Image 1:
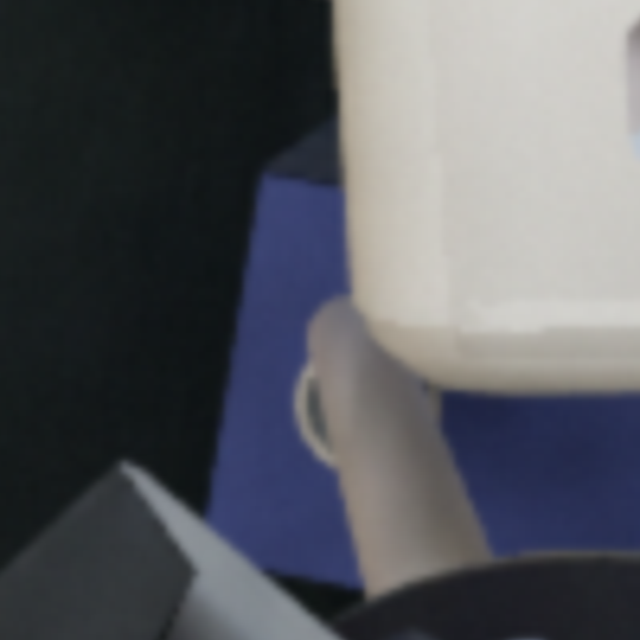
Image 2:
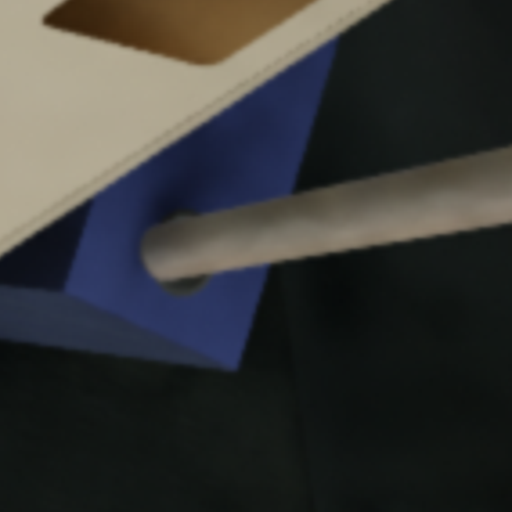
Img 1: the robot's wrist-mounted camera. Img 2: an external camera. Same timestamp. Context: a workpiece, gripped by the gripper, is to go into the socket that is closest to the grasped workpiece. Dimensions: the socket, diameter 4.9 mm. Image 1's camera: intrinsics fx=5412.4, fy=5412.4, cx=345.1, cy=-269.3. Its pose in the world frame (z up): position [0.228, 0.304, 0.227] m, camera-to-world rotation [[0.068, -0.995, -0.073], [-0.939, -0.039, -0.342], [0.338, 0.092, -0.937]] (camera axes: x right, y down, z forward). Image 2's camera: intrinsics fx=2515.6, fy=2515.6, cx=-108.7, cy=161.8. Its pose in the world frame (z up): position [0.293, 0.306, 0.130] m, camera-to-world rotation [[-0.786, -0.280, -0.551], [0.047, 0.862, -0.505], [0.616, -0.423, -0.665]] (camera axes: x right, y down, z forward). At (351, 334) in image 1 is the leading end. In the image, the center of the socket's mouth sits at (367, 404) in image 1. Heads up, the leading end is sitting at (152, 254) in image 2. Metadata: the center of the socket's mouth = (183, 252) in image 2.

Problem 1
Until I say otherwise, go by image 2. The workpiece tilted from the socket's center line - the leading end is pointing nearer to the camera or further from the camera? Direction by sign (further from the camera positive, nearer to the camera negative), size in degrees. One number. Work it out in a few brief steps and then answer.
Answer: Leading end at (152, 254)
20 mm back along its center line: (395, 207)
If it were straight, that would be at (370, 272)
The difference has a component of 26.2 px further from the camera
At about 12.68 px/mm, that's 26.2 / 12.68 = 2.1 mm
Its rear end leans asin(2.1 / 20) = 6° that way, so its leading end points nearer to the camera
=> -6
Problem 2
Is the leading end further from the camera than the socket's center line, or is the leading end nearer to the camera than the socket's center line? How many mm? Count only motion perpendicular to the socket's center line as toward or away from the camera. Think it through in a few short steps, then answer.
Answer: Leading end at (152, 254), socket at (183, 252)
Gap along the axis ≈ 0.4 mm
Pushed straight in, it lands at (149, 254)
Its miss has a component of 34.5 px nearer to the camera
Scale that way ≈ 12.06 px/mm
Offset = 34.5 / 12.06 = 2.9 mm
=> Nearer, 2.9 mm
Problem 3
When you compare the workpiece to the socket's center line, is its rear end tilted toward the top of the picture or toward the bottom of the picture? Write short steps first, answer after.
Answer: Leading end at (152, 254)
20 mm back along its center line: (395, 207)
If it were straight, that would be at (370, 272)
The difference has a component of 67.2 px toward the top of the picture
At about 17.25 px/mm, that's 67.2 / 17.25 = 3.9 mm
Its rear end leans asin(3.9 / 20) = 11° that way, so its leading end points toward the bottom of the picture
=> Up
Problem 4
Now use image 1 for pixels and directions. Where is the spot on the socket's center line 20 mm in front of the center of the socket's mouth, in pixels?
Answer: (292, 490)
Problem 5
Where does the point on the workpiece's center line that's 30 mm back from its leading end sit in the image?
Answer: (414, 528)
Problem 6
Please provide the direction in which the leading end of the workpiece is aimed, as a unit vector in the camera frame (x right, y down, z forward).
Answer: [-0.07, -0.11, 0.99]
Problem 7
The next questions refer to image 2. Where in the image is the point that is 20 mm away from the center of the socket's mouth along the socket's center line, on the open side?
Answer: (402, 270)
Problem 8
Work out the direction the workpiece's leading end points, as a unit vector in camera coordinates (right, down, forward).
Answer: [-0.63, 0.17, 0.76]
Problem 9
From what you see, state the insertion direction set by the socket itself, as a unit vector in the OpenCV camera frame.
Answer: [-0.54, -0.02, 0.84]
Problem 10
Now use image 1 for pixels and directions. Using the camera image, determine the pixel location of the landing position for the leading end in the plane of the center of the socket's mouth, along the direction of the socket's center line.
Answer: (352, 333)
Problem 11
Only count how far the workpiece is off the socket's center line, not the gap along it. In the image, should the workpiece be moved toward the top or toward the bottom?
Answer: Bottom
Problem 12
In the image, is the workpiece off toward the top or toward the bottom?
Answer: Top
